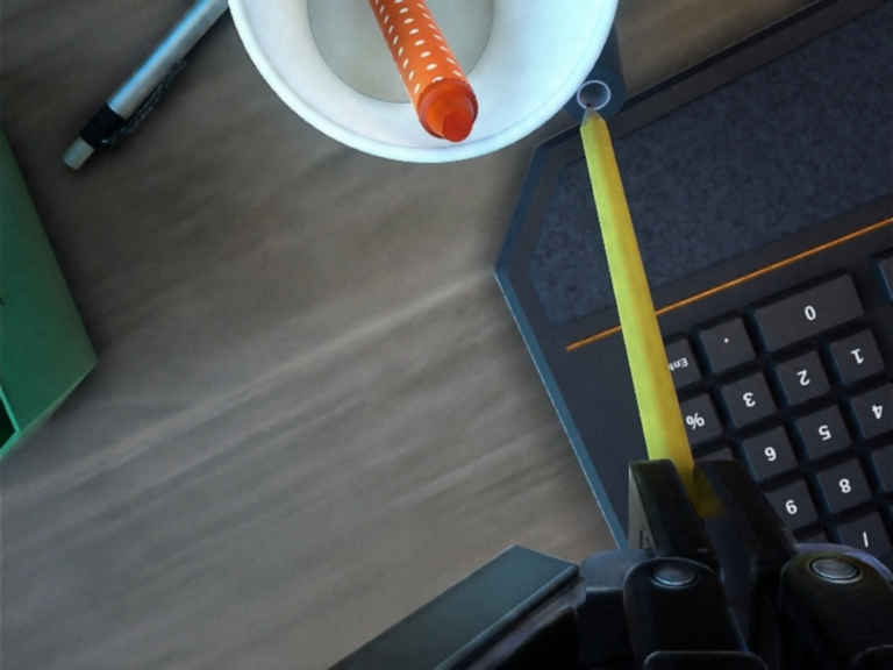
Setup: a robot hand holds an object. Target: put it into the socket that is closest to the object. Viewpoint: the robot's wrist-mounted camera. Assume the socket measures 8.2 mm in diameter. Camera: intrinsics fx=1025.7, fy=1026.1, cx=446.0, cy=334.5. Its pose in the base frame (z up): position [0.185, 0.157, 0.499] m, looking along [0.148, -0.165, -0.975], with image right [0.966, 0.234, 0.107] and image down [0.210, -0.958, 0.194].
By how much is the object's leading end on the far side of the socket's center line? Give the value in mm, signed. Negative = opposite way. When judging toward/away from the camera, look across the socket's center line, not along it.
-1.6

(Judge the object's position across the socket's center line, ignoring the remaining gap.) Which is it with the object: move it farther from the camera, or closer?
Move it farther from the camera, 1.6 mm.

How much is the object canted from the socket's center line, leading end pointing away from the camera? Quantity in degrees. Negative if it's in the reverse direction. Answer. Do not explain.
6.3

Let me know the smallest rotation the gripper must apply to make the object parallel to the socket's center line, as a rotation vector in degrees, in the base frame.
[7, 0, 0]

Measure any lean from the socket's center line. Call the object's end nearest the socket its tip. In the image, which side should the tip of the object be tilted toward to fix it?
Right

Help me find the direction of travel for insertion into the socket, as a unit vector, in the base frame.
[0.00, 0.56, -0.83]

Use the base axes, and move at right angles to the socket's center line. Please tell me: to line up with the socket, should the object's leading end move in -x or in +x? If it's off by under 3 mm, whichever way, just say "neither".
neither
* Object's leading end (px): (588, 103)
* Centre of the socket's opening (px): (593, 95)
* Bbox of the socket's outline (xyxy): [579, 82, 608, 107]
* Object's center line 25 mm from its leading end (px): (597, 144)
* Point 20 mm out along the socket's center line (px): (598, 134)
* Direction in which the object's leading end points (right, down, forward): [0.01, -0.61, 0.80]
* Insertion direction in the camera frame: [0.04, -0.69, 0.72]
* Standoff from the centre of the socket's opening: 6.5 mm
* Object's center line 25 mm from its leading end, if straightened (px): (593, 154)
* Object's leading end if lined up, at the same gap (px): (595, 107)
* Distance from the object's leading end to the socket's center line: 2.4 mm
